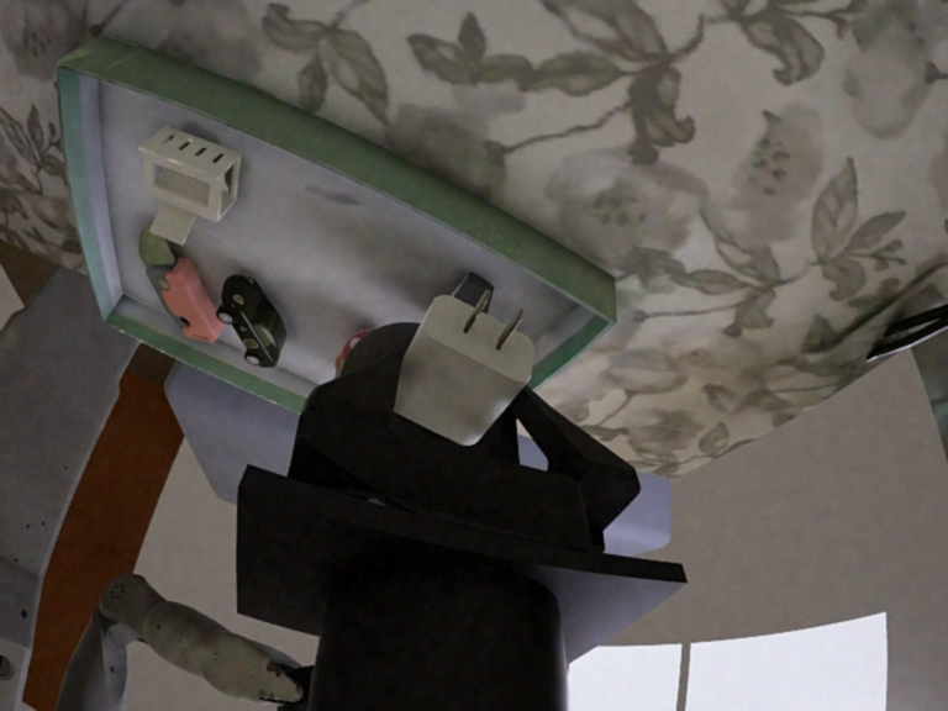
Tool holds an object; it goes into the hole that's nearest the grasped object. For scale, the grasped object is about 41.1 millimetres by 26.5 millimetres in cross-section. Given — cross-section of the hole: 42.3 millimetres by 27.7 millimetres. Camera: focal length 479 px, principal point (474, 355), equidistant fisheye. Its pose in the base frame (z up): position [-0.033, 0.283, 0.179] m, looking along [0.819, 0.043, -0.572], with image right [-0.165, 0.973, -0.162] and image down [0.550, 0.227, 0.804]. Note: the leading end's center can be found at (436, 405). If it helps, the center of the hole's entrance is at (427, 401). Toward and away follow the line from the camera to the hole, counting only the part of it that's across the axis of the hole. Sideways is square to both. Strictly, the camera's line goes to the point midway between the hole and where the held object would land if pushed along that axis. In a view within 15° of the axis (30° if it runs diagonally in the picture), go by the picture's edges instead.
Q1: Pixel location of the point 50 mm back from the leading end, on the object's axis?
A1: (493, 320)
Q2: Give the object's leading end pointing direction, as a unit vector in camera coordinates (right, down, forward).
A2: [-0.43, 0.64, 0.64]
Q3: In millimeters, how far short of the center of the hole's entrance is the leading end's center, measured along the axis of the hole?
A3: 6 mm
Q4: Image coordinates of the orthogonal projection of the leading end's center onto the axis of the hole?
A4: (433, 396)
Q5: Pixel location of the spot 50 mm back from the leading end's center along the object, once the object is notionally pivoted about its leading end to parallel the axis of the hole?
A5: (502, 350)
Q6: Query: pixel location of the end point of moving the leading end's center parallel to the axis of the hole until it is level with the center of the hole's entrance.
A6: (430, 410)
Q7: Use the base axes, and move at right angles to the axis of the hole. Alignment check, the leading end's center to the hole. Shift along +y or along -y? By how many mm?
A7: -y, 2 mm
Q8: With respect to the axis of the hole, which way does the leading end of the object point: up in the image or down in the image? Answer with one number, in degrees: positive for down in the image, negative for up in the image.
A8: 11
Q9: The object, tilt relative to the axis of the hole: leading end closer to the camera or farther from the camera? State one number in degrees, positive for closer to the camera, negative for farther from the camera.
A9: 8
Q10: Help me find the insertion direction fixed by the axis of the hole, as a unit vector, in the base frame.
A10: [0.94, -0.34, 0.00]
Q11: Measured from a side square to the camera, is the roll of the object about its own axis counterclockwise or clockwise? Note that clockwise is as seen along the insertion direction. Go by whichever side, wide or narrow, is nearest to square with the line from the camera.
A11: Counterclockwise
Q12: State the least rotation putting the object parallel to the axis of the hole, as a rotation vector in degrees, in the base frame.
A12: [4, 12, -5]
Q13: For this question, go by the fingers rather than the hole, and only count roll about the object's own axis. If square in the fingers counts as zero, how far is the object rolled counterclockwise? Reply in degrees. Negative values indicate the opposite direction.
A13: -9
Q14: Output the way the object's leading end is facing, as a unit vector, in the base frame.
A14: [0.94, -0.25, 0.22]
